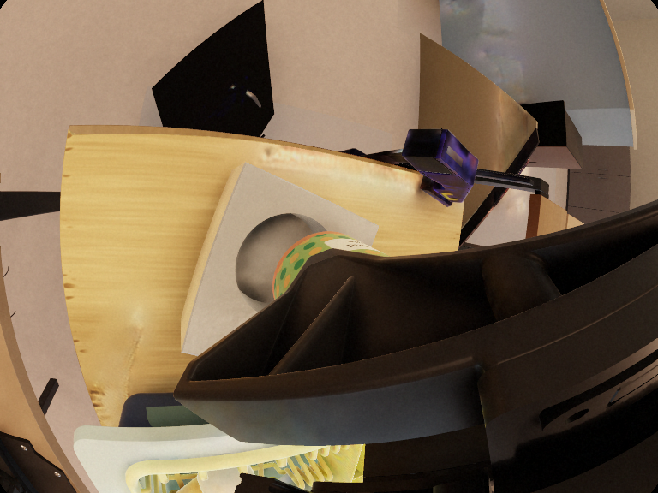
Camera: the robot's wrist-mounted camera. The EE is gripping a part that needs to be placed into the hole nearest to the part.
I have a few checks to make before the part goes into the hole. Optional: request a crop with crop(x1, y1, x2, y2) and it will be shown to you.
crop(190, 170, 400, 380)
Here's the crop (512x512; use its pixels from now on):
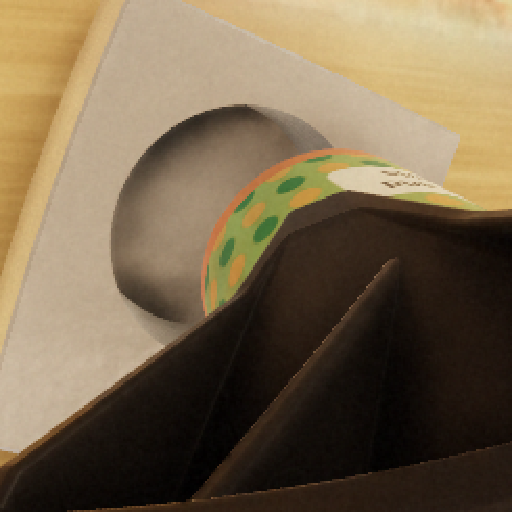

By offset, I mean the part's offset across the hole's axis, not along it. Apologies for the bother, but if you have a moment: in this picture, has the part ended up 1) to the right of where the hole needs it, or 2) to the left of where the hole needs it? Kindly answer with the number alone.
1

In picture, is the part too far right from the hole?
Yes

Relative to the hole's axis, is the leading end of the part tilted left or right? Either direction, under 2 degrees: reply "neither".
right

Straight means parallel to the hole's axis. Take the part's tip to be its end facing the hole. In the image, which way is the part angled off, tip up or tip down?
Tip up

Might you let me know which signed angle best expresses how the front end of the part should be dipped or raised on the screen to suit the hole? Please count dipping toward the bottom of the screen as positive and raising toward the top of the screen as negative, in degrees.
+5°

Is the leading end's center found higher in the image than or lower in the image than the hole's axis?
lower

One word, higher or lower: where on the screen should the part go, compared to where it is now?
higher

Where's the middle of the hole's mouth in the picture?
[242, 239]

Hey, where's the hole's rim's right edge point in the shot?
[359, 224]

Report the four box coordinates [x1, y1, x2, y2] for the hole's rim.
[110, 105, 358, 362]

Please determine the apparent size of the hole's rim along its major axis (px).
264 px

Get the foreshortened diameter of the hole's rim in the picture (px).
241 px

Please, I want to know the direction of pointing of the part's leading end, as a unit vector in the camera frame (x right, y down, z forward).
[-0.35, -0.26, 0.90]

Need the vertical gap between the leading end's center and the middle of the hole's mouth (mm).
12.0 mm
